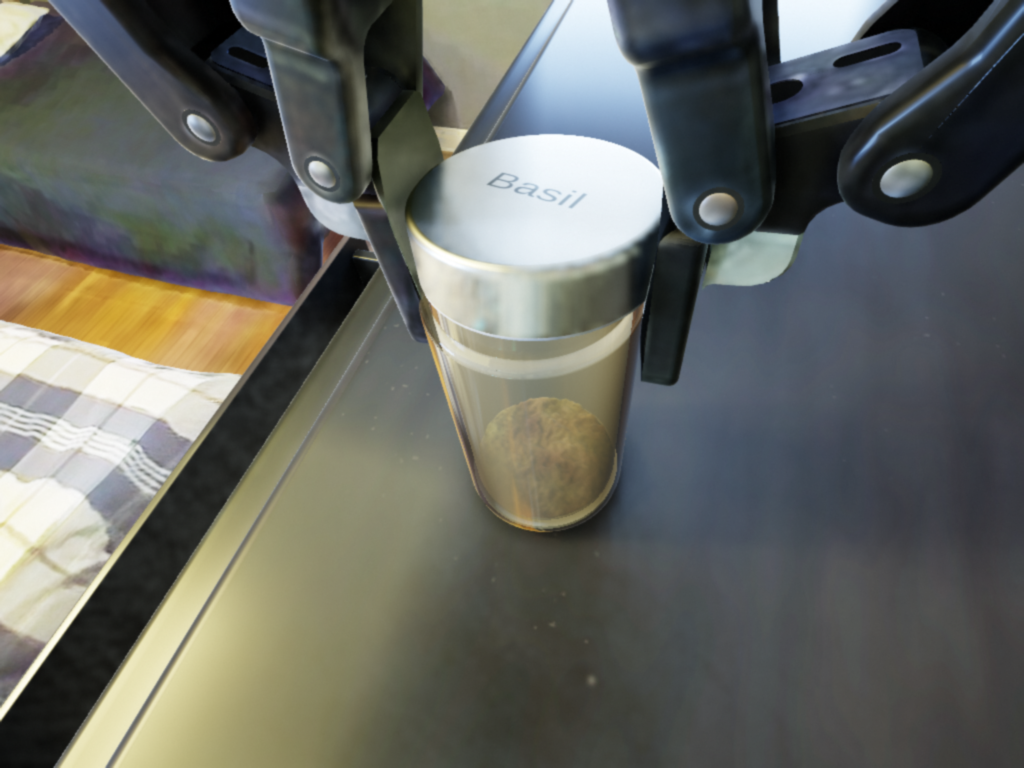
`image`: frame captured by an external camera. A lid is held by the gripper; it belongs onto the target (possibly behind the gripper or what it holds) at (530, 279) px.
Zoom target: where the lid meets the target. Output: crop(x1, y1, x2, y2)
crop(330, 120, 770, 560)
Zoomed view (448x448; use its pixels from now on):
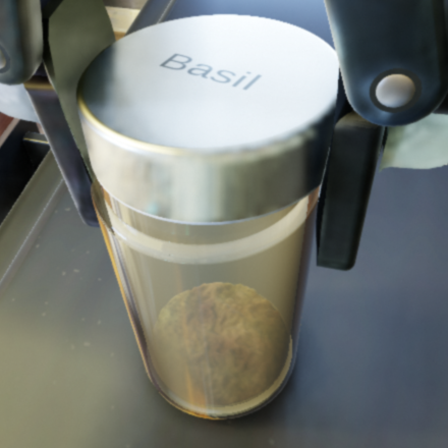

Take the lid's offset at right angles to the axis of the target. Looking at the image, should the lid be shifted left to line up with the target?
Yes

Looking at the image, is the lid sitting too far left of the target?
No

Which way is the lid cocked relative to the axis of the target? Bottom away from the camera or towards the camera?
Towards

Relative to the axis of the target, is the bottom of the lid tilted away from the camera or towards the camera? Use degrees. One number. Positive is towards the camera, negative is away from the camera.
7

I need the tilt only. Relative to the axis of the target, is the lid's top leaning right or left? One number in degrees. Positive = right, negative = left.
1

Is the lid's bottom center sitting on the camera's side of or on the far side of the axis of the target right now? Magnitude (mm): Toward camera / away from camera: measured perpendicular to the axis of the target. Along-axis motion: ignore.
0 mm

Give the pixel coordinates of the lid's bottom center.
[212, 142]

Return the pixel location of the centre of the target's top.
[204, 161]

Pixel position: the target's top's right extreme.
[320, 152]

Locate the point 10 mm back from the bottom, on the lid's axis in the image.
[210, 92]

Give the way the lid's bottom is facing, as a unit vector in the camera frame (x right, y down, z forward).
[0.07, 0.67, 0.73]

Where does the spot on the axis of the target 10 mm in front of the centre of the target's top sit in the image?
[201, 119]

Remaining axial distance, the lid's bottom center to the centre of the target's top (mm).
4 mm

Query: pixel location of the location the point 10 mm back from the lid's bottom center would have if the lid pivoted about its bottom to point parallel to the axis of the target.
[209, 96]

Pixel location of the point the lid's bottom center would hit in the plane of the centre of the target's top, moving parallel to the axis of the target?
[213, 160]
